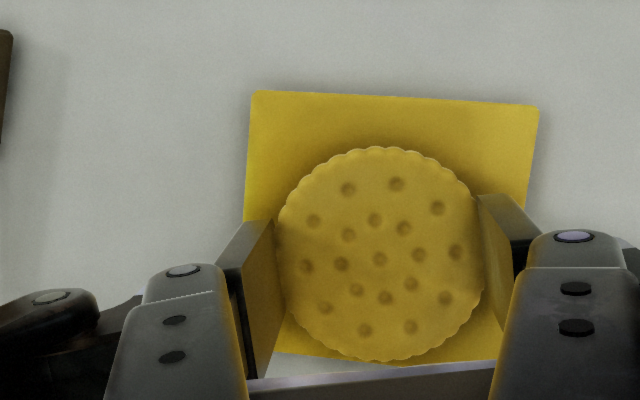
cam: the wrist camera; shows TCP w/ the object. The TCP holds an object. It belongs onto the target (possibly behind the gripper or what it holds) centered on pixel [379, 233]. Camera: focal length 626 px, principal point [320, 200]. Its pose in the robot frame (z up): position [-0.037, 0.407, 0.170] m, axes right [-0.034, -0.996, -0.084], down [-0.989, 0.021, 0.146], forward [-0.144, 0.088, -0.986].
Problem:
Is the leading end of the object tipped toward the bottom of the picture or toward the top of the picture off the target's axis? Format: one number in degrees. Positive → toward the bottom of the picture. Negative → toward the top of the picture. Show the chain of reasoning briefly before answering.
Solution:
Leading end at [379, 253]
10 mm back along its center line: [380, 268]
If it were straight, that would be at [380, 265]
The difference has a component of 3.1 px toward the bottom of the picture
At about 4.74 px/mm, that's 3.1 / 4.74 = 0.7 mm
Its back end leans asin(0.7 / 10) = 4° that way, so its leading end points toward the top of the picture
Final answer: -4

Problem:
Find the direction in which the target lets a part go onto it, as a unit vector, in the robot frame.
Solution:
[0.00, 0.00, -1.00]

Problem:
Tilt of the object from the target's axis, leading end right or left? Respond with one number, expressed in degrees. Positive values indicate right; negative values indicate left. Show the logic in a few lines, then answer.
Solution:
Leading end at [379, 253]
10 mm back along its center line: [380, 268]
If it were straight, that would be at [380, 265]
The difference has a component of 0.0 px right
At about 4.89 px/mm, that's 0.0 / 4.89 = 0.0 mm
Its back end leans asin(0.0 / 10) = 0° that way
Final answer: 0

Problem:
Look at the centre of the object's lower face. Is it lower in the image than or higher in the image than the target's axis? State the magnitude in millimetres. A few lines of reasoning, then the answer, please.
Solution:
Leading end at [379, 253], target at [379, 233]
Gap along the axis ≈ 8.1 mm
Pushed straight on, it lands at [379, 245]
Its miss has a component of 12.5 px toward the bottom of the picture
Scale that way ≈ 4.2 px/mm
Offset = 12.5 / 4.2 = 3.0 mm
Final answer: 3.0 mm lower

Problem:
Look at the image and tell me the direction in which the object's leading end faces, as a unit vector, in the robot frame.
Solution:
[0.06, 0.00, -1.00]

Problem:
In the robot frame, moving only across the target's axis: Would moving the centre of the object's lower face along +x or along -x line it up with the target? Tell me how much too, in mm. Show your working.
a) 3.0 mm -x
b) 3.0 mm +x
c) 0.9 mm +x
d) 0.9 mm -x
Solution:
Move right ≈ 0.0 mm, along [-0.03, -1.00, 0.00]
Move toward the bottom of the picture ≈ -3.0 mm, along [-1.00, 0.03, 0.00]
x: 0.0 × -0.03 + -3.0 × -1.0 = 3.0 mm
Final answer: b
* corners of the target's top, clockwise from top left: [250, 81], [541, 105], [504, 380], [232, 349]
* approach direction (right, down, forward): [0.08, -0.15, 0.99]
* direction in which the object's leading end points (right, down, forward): [0.08, -0.21, 0.97]
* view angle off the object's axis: 17 degrees
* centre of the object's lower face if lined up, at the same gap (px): [379, 240]
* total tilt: 4 degrees
